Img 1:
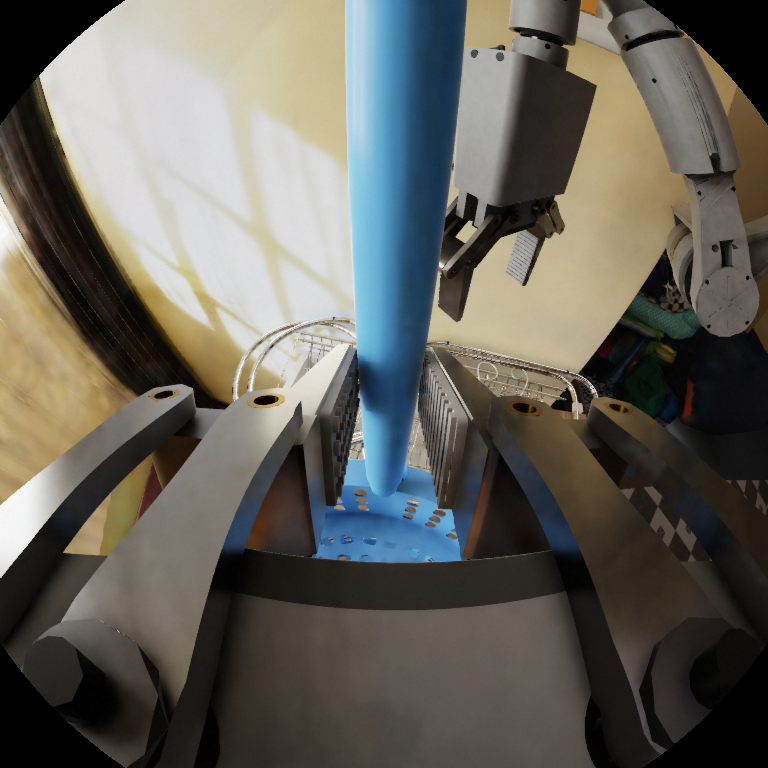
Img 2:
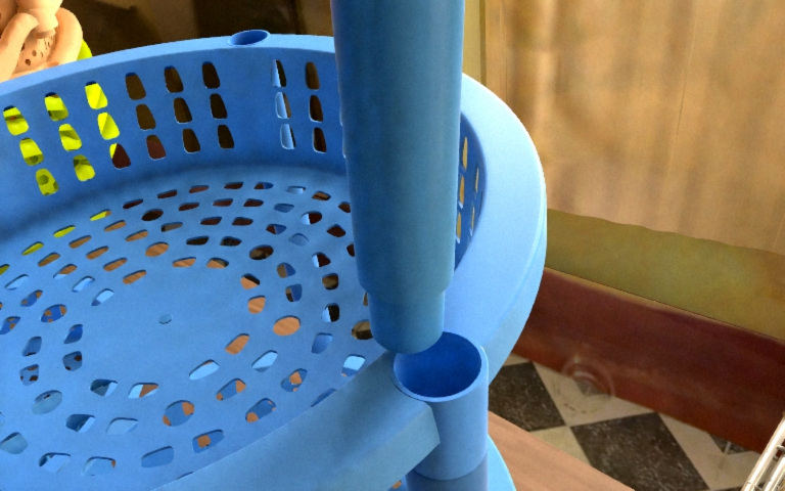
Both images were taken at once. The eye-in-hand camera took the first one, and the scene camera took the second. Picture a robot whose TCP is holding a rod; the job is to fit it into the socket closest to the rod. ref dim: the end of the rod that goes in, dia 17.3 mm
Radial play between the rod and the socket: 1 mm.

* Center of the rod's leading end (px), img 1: [384, 484]
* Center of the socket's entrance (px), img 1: [391, 471]
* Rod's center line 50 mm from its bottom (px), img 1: [385, 448]
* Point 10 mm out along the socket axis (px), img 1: [391, 466]
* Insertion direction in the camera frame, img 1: [0.00, 0.55, 0.83]
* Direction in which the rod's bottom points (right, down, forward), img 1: [-0.02, 0.62, 0.78]
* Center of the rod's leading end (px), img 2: [406, 326]
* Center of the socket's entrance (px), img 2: [437, 362]
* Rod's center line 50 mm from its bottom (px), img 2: [401, 145]
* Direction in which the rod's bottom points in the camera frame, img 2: [0.03, 0.75, 0.66]
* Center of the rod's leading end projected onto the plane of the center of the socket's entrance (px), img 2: [408, 336]
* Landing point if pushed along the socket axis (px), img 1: [384, 485]

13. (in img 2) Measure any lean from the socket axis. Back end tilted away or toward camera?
toward

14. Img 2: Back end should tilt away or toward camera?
away

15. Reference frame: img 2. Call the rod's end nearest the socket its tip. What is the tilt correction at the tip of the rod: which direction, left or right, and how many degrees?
Right, 4°

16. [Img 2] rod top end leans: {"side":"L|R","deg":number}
{"side":"R","deg":4}

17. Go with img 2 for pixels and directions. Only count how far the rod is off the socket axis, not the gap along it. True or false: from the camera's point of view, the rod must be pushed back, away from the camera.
False

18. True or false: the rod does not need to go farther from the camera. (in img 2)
True

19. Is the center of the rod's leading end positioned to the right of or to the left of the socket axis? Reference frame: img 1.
Left

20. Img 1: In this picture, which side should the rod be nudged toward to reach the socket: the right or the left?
It should be nudged toward the right.

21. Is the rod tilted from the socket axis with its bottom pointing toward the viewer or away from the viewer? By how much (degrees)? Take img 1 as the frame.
Toward, 5 degrees

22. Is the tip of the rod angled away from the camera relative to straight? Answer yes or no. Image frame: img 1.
no
